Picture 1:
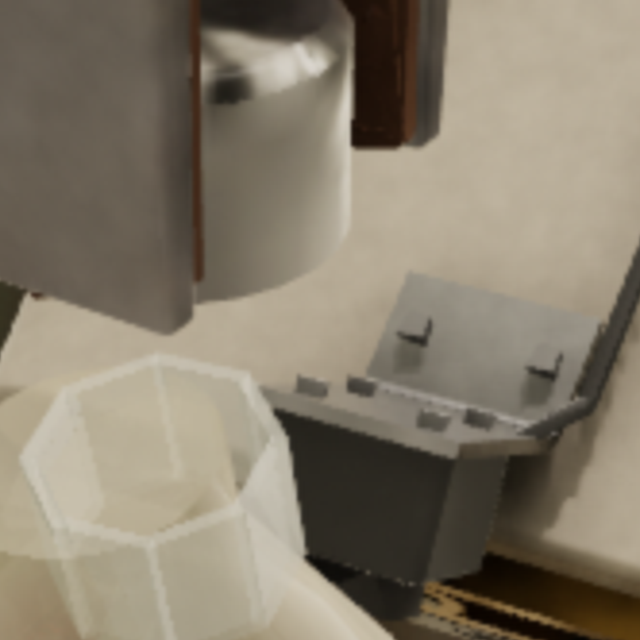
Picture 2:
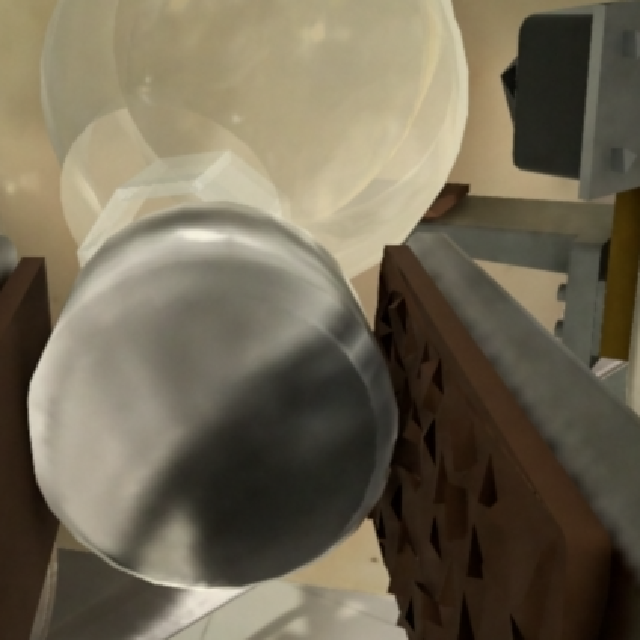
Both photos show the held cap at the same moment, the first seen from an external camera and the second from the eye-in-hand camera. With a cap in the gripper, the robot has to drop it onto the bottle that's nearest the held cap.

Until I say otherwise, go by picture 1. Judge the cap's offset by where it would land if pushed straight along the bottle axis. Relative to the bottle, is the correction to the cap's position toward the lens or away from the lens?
Toward the lens
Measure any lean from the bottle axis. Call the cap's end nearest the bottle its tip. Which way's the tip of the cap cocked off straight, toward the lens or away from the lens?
Toward
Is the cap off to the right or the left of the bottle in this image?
The right
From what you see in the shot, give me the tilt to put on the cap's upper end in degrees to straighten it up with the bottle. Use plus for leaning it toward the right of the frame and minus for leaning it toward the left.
-8°
